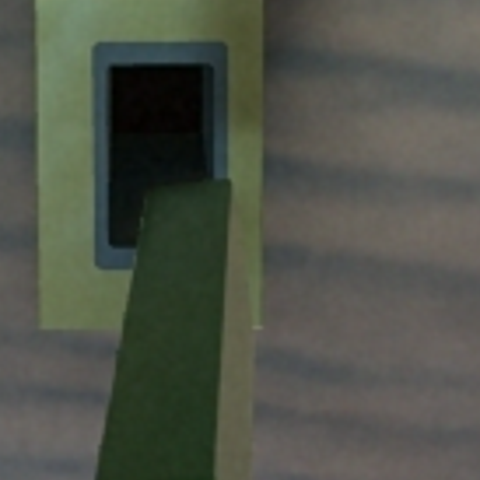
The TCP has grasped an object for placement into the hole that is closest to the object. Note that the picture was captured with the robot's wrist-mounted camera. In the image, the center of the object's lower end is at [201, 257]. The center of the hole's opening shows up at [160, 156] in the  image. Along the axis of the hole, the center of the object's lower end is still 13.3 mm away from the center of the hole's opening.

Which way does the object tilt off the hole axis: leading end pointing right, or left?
right
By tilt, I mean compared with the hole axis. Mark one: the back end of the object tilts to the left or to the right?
left
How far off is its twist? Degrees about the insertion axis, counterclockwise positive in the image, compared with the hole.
+7.3
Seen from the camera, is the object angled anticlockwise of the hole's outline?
Yes
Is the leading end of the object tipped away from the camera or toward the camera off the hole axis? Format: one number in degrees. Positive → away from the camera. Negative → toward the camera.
1.4
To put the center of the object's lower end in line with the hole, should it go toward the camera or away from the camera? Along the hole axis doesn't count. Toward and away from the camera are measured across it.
toward
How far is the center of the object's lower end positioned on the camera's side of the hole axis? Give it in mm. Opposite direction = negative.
-3.9
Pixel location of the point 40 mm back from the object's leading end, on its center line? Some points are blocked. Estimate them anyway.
[182, 456]
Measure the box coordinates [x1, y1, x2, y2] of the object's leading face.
[149, 182, 253, 330]
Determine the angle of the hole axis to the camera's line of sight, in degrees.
14.9°
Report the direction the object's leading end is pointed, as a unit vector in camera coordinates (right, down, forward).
[0.05, -0.14, 0.99]
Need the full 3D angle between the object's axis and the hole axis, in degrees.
3.3°
